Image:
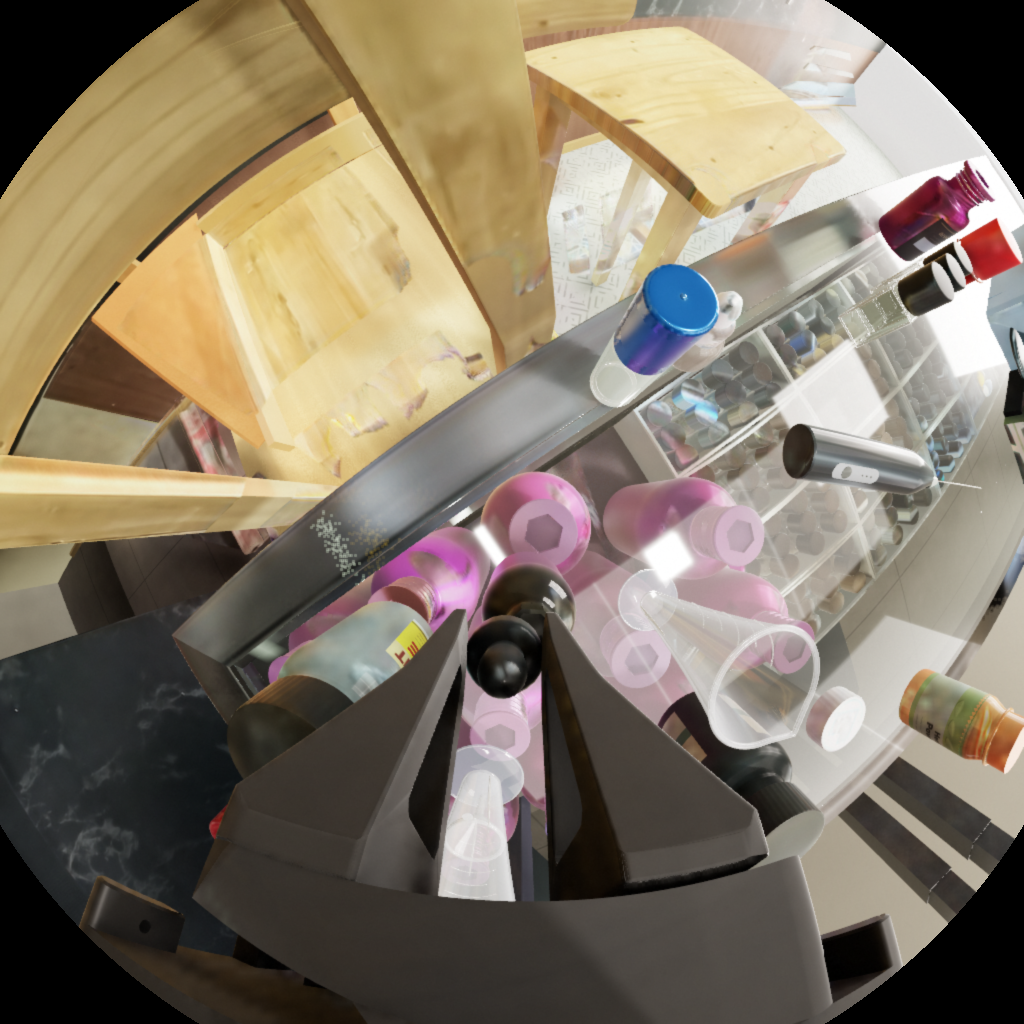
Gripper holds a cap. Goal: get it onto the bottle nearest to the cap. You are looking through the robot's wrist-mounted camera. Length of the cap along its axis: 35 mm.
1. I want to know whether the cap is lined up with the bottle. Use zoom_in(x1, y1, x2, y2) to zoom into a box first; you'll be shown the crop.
zoom_in(420, 580, 580, 740)
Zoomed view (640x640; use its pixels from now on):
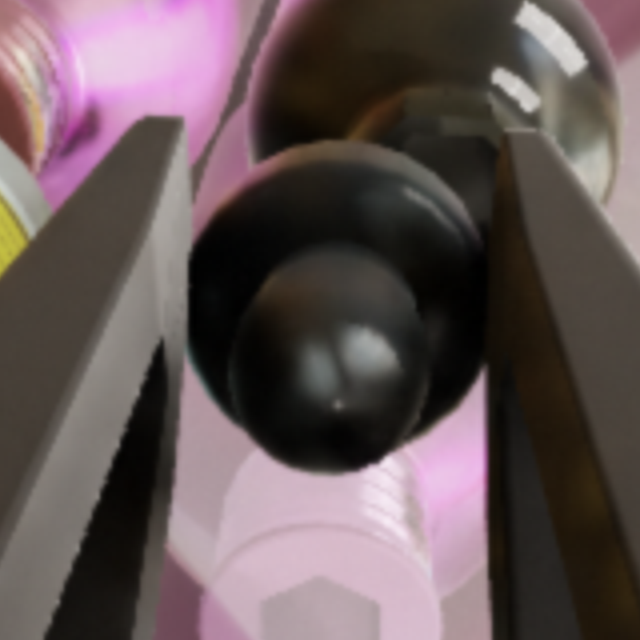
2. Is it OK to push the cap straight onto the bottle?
No. Swing the cap's rear end 9 degrees away from the camera, pivoting on its leading end. Move the cap 8.0 mm right and 3.9 mm toward the camera. Then slide it straight on.
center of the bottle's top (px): (444,216)
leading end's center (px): (340,280)
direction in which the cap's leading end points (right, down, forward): [0.01, 0.13, 0.99]
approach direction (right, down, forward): [0.01, -0.02, 1.00]
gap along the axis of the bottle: 4.0 mm
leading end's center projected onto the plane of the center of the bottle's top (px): (341,262)
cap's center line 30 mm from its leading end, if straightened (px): (325,453)
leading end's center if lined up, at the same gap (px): (446,232)
